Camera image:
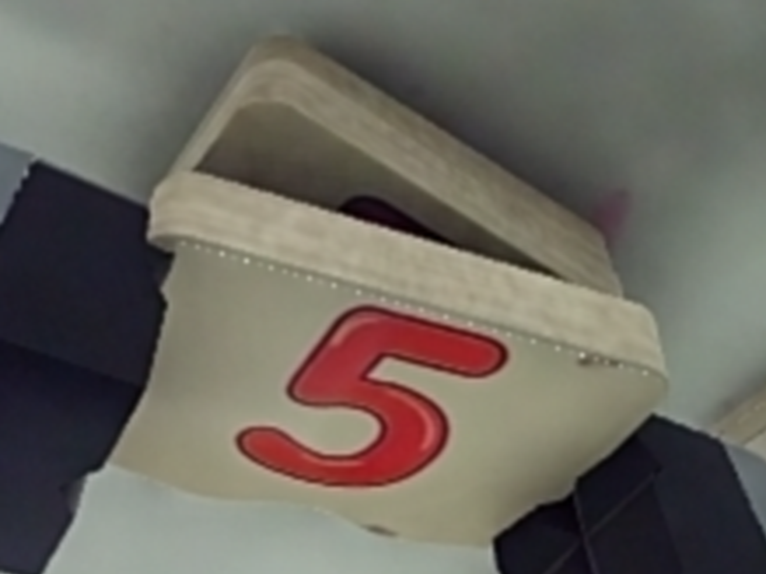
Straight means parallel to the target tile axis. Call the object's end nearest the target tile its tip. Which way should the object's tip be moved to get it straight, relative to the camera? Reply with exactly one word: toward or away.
away
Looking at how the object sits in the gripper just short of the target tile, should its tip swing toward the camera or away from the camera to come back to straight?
Its tip should swing 7° away from the camera.
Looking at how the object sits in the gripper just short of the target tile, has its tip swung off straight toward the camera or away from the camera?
Its tip has swung 7° toward the camera.
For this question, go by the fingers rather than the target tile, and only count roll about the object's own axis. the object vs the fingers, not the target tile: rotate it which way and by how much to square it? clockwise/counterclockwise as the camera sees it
clockwise, 9°
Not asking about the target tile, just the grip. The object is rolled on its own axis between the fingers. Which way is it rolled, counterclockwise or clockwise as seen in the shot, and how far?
Counterclockwise, 9°
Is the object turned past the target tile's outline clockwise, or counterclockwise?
counterclockwise
